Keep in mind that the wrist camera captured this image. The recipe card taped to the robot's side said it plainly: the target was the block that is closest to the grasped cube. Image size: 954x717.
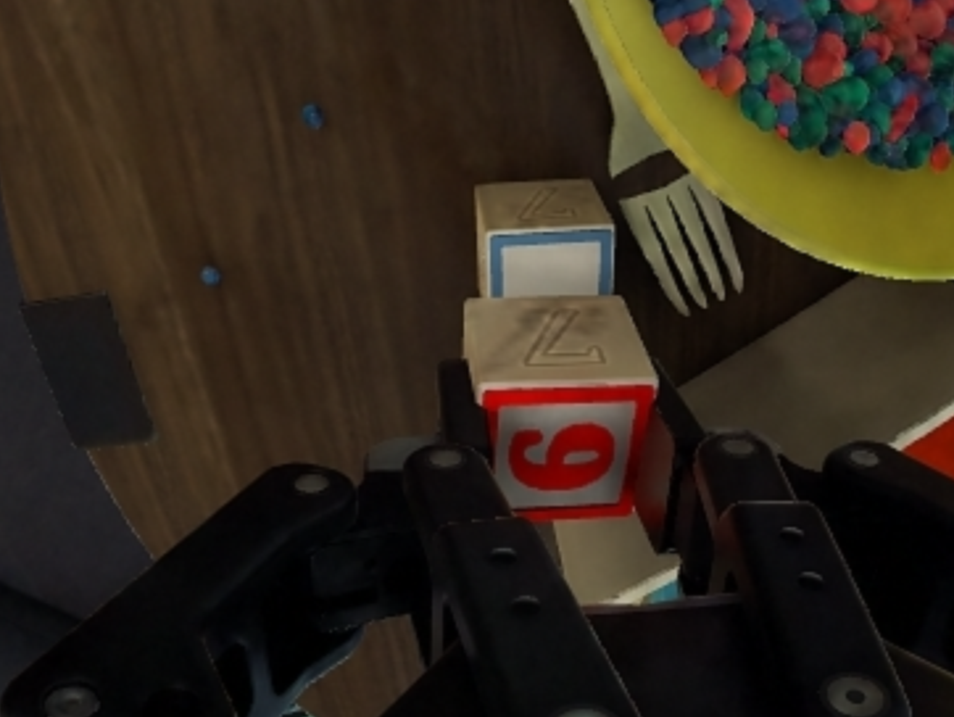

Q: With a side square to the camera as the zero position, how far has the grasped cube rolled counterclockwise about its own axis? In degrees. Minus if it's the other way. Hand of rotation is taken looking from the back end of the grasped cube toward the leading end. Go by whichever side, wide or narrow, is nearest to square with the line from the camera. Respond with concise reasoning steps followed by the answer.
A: Across its leading end, its midline runs from (461, 363) to (613, 359)
Square to the camera, that would run from (463, 381) to (613, 341)
So it's rolled about 16° clockwise
Final answer: -16

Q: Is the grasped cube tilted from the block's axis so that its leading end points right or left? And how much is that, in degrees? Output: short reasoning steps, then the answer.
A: Leading end at (538, 361)
30 mm back along its center line: (563, 458)
If it were straight, that would be at (564, 457)
The difference has a component of 0.9 px left
At about 5.91 px/mm, that's 0.9 / 5.91 = 0.2 mm
Its back end leans asin(0.2 / 30) = 0° that way
Final answer: 0°

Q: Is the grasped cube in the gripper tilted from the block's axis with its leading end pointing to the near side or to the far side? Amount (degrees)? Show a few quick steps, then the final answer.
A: Leading end at (538, 361)
30 mm back along its center line: (563, 458)
If it were straight, that would be at (564, 457)
The difference has a component of 0.2 px to the far side
At about 4.48 px/mm, that's 0.2 / 4.48 = 0.0 mm
Its back end leans asin(0.0 / 30) = 0° that way
Final answer: 0°

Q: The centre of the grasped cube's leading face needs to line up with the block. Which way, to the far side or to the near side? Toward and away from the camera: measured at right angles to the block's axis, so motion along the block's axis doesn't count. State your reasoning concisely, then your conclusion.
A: Leading end at (538, 361), block at (551, 289)
Gap along the axis ≈ 34.6 mm
Pushed straight on, it lands at (516, 279)
Its miss has a component of 19.5 px to the near side
Scale that way ≈ 3.79 px/mm
Offset = 19.5 / 3.79 = 5.1 mm
Final answer: far side

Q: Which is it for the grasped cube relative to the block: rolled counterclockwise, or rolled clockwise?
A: clockwise

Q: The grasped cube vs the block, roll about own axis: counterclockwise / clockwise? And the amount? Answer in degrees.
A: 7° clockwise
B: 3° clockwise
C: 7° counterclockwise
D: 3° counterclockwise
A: B

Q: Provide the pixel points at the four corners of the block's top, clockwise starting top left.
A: (489, 236), (614, 229), (609, 337), (491, 346)

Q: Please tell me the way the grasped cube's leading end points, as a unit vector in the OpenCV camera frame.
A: [-0.03, -0.49, 0.87]

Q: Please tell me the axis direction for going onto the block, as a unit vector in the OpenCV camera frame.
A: [-0.04, -0.49, 0.87]
